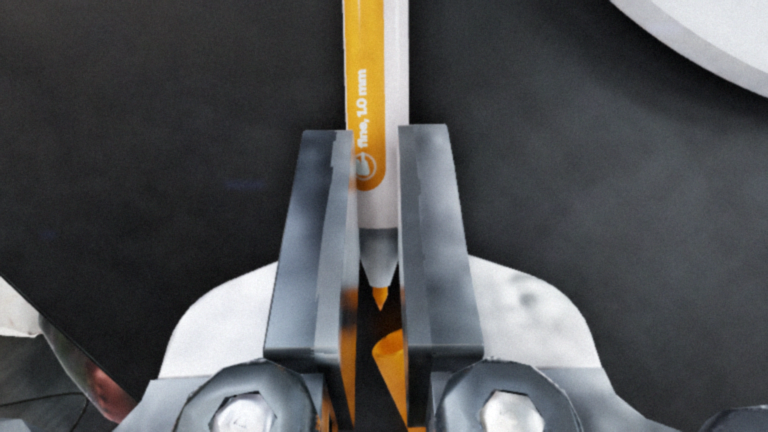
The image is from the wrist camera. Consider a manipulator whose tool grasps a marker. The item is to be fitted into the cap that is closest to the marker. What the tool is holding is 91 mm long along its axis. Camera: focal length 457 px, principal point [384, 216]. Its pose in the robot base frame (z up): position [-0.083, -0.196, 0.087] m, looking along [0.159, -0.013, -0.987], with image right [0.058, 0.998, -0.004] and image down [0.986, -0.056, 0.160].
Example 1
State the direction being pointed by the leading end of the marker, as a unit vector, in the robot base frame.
[1.00, -0.04, -0.01]
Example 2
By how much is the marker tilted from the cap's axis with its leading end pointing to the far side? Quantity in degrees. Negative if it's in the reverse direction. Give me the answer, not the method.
4
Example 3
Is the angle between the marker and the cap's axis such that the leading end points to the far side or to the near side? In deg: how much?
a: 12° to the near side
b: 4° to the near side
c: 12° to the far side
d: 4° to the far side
d
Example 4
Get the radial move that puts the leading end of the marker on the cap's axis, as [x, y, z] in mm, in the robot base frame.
[0.1, -0.2, -3.3]
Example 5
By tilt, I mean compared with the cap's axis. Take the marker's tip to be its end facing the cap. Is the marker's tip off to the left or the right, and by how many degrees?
The left, 23°
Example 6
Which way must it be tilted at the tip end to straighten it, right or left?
right
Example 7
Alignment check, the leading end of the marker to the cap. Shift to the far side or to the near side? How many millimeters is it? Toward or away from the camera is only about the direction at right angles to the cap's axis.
Far side, 3 mm
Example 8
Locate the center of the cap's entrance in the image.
[396, 341]
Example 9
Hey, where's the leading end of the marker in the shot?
[380, 311]
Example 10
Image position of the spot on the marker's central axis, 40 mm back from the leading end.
[376, 79]
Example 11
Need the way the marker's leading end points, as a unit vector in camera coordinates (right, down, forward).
[0.02, 0.99, 0.17]
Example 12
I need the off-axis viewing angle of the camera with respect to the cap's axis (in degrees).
67°
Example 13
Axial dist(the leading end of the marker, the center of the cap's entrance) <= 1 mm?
No
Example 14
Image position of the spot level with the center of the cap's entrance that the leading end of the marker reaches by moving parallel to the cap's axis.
[398, 349]
